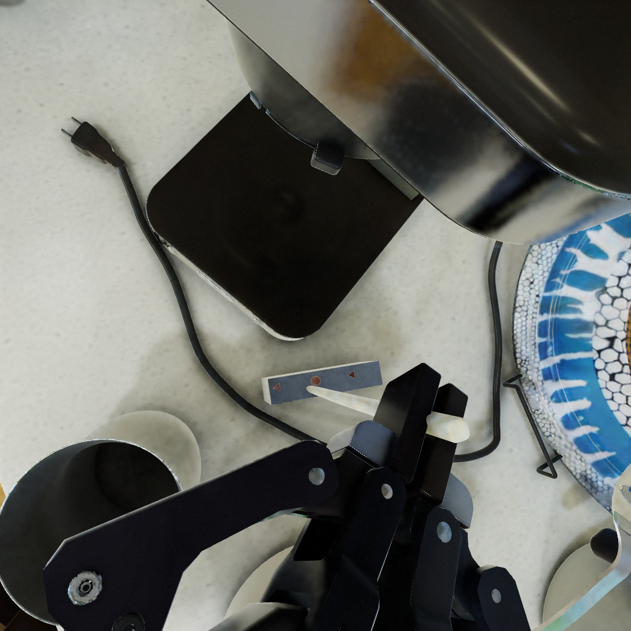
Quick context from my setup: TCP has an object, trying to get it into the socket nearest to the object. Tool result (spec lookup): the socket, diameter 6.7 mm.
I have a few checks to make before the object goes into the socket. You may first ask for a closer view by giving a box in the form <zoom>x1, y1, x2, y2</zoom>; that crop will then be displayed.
<zoom>250, 340, 350, 440</zoom>
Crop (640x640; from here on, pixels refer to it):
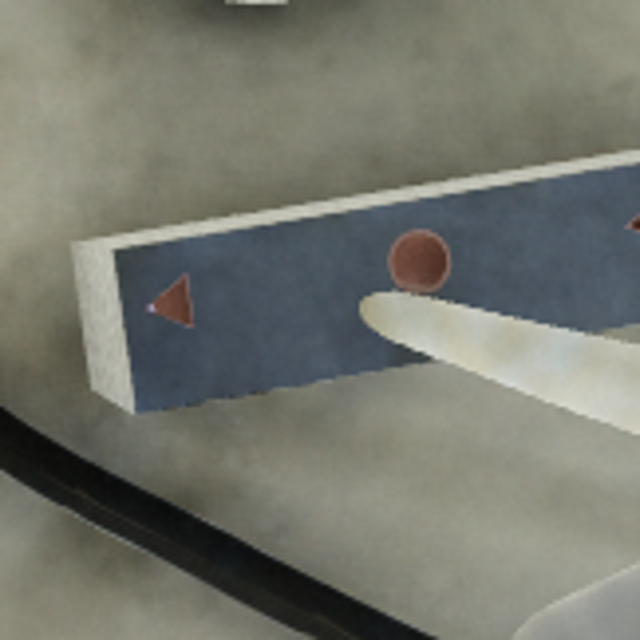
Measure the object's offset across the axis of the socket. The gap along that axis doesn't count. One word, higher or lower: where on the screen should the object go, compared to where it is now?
higher
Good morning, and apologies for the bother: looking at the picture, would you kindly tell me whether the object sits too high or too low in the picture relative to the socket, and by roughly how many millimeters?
Too low, by 5 mm
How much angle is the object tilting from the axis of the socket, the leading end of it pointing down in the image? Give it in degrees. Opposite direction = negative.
-1
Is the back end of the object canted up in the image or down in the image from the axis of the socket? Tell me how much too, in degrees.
Down, 1 degree
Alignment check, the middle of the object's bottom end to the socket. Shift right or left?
Right
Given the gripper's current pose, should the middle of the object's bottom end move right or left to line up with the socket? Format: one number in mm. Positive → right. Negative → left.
+9
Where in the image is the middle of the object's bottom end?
[369, 307]
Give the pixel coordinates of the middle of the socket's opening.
[419, 261]
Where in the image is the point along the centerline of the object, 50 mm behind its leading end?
[457, 332]
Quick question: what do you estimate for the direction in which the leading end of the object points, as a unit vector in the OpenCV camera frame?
[-0.19, 0.11, 0.97]
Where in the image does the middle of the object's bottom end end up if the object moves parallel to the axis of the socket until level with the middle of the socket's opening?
[350, 304]
